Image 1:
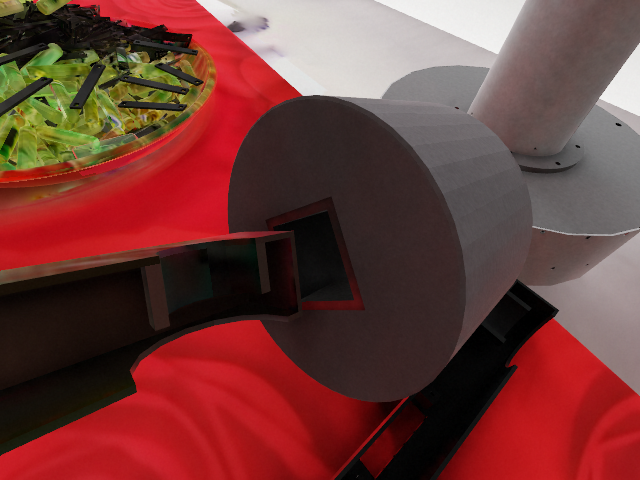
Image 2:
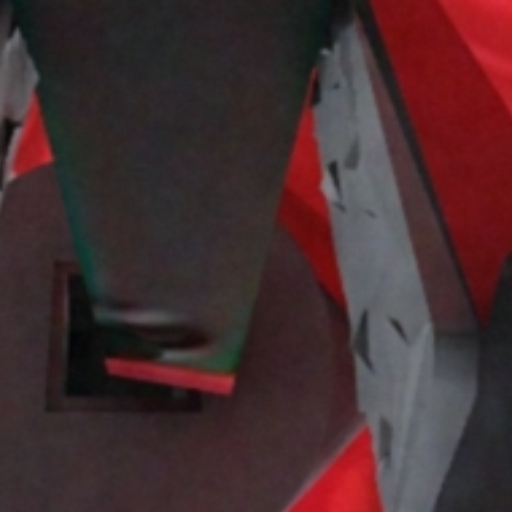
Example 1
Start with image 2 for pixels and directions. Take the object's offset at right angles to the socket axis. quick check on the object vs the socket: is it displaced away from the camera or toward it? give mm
away from the camera, 1.7 mm
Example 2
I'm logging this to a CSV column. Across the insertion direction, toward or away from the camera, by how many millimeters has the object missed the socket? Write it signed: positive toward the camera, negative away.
-1.7
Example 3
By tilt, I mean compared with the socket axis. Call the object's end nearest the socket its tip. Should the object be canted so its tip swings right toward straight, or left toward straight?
Left
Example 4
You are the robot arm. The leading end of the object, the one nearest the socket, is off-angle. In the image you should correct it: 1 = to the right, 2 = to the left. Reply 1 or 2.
2
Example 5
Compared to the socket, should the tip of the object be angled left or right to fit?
Left.
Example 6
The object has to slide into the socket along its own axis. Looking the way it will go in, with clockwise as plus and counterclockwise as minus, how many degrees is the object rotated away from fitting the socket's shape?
+10°
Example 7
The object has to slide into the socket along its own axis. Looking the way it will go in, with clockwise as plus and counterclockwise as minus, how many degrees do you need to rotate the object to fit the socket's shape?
-10°
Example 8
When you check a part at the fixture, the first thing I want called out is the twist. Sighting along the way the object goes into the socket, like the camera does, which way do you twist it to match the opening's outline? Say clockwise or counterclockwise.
counterclockwise
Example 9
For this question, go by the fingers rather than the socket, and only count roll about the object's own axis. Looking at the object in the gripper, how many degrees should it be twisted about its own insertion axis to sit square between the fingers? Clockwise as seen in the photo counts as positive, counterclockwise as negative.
-7°
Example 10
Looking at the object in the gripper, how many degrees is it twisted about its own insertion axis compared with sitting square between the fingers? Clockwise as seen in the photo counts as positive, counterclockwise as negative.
7°
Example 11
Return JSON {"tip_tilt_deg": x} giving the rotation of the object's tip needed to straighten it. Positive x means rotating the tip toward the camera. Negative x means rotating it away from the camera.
{"tip_tilt_deg": 6}
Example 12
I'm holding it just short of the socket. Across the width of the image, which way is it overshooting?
To the right.
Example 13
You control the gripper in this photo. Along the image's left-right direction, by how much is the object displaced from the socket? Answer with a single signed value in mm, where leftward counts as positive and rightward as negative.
-10.5 mm
